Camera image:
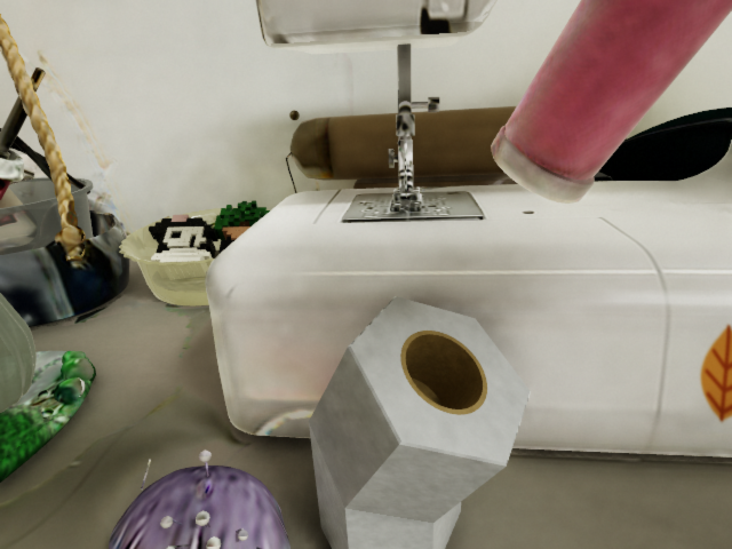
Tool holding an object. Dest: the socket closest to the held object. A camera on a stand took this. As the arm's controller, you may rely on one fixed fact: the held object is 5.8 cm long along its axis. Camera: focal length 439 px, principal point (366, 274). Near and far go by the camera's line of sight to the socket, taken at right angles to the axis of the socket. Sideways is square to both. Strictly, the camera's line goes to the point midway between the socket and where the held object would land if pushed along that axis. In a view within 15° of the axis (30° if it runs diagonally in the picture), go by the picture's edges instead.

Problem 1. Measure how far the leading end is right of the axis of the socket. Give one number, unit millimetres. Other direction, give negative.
-10.1

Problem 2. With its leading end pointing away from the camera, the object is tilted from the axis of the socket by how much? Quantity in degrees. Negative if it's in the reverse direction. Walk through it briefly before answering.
If it were straight, the object would be seen about 72° from end-on
It's seen about 70° from end-on
Its back end leans 72 - 70 = 2° closer to the camera, so its leading end points farther from the camera
Answer: 2

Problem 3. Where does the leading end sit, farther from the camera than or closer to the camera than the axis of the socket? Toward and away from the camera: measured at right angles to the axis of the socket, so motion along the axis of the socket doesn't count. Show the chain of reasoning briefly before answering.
Leading end at (535, 171), socket at (444, 369)
Gap along the axis ≈ 54.3 mm
Pushed straight in, it lands at (422, 335)
Its miss has a component of 13.7 px farther from the camera
Scale that way ≈ 2.51 px/mm
Offset = 13.7 / 2.51 = 5.5 mm
Answer: Farther

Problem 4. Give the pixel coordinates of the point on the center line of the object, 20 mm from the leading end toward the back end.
(603, 74)

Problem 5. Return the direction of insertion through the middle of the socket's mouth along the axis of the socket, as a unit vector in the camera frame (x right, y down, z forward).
[-0.34, 0.70, 0.63]

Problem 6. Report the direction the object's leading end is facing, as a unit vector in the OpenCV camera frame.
[-0.34, 0.67, 0.66]

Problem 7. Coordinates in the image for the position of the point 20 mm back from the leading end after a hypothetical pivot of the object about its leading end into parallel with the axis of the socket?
(602, 73)

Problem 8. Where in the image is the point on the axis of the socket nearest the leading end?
(575, 207)

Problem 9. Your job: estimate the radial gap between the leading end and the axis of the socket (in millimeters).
11.5
